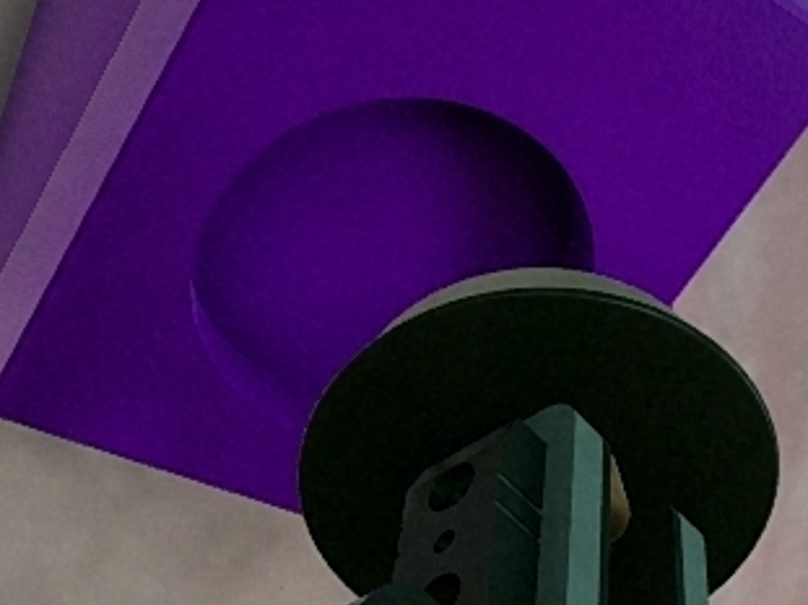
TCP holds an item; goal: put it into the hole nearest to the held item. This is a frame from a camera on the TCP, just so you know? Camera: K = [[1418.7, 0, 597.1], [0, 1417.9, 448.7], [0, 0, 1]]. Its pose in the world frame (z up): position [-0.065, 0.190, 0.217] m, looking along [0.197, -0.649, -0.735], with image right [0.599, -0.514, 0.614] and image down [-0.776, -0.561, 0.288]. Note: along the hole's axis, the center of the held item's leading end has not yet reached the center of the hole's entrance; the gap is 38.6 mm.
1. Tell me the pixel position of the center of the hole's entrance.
(400, 286)

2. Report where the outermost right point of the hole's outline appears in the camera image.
(589, 220)

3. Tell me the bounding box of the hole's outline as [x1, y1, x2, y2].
[190, 97, 592, 445]

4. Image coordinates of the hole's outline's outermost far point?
(456, 432)

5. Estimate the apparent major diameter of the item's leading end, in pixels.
379 px

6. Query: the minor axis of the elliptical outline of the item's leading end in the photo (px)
294 px

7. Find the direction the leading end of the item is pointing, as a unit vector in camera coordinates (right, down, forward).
[-0.07, -0.64, 0.77]

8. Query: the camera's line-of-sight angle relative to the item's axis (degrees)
38.9 degrees

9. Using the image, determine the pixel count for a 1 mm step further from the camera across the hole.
5.6

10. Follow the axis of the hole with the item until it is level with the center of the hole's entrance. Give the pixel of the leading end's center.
(476, 274)

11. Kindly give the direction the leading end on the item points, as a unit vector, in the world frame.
[0.61, -0.10, -0.79]

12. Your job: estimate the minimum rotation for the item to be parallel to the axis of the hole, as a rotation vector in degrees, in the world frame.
[5, 10, 3]

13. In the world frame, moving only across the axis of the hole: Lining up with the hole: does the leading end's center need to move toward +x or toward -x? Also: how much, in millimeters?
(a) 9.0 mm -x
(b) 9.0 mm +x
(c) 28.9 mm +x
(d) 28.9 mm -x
a

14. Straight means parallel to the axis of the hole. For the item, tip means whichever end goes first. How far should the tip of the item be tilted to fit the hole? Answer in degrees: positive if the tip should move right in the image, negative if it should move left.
-11.8°

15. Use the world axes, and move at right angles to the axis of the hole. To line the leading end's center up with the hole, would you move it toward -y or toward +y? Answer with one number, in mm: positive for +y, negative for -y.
6.2

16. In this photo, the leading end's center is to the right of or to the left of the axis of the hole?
Right
